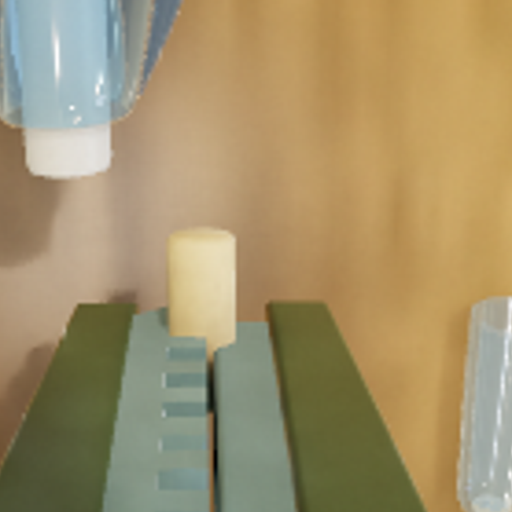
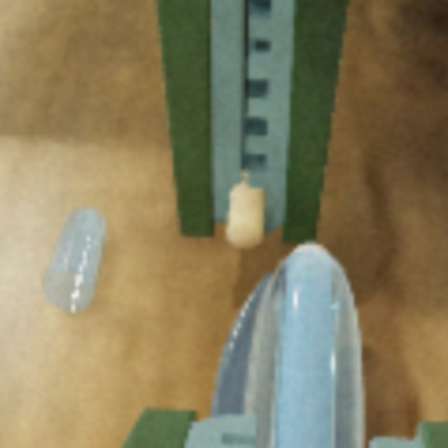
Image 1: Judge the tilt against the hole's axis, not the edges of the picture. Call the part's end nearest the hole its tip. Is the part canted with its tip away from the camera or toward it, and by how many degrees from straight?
Tip away from the camera, 8°

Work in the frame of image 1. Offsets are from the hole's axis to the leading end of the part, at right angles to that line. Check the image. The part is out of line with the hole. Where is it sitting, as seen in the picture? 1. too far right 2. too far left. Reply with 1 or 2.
1
